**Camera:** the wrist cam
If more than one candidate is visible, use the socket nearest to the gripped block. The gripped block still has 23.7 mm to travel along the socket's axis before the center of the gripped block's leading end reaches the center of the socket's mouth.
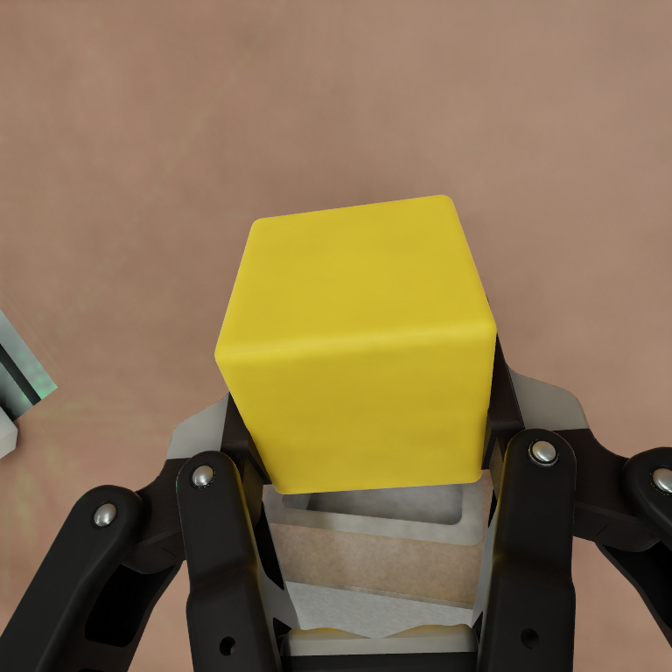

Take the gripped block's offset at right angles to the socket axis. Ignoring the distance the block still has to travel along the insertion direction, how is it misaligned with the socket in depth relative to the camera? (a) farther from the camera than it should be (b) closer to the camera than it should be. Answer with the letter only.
b
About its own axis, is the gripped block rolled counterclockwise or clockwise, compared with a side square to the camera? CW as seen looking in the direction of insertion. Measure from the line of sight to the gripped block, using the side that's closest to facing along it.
clockwise
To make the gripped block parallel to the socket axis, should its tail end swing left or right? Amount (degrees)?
1° left
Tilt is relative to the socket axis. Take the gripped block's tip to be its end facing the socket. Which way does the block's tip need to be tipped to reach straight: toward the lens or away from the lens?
Toward the lens, by 8°.
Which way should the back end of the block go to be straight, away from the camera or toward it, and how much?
Away from the camera, 8 degrees.
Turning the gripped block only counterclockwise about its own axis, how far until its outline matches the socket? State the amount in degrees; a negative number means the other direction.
-11
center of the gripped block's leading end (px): (372, 410)
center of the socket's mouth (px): (380, 445)
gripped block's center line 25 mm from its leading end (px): (362, 346)
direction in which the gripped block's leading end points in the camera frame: [0.15, 0.73, 0.67]
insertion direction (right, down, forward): [0.18, 0.82, 0.55]
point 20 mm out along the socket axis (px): (371, 399)
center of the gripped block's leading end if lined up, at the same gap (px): (370, 389)
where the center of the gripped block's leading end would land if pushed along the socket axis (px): (383, 466)
